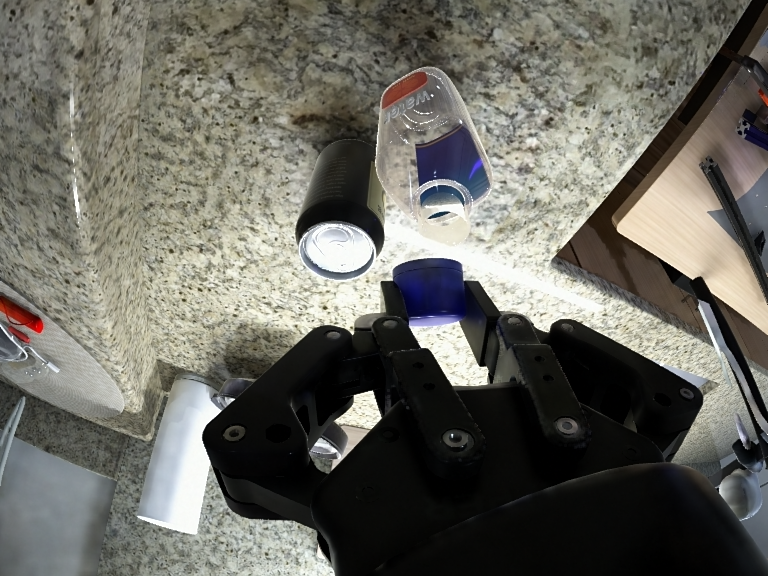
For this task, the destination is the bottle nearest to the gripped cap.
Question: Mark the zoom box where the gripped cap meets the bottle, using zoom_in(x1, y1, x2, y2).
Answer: zoom_in(300, 140, 510, 350)
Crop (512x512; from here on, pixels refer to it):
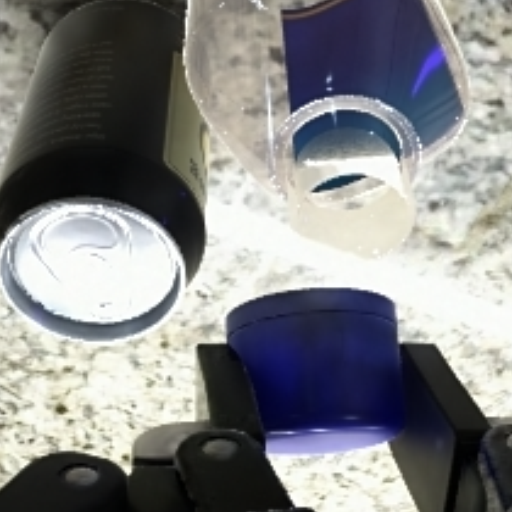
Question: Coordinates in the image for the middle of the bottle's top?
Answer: [353, 217]
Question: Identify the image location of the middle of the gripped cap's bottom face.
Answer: [310, 314]
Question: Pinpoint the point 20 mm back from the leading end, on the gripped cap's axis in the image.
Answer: [319, 424]
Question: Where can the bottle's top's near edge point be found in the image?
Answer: [347, 165]
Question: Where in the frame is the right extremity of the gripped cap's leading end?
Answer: [395, 306]
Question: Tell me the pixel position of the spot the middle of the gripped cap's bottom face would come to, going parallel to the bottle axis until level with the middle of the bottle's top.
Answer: [302, 223]
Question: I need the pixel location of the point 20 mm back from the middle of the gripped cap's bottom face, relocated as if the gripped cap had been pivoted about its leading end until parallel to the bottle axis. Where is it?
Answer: [316, 399]
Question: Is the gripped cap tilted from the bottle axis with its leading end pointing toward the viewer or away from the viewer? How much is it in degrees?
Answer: toward, 29 degrees
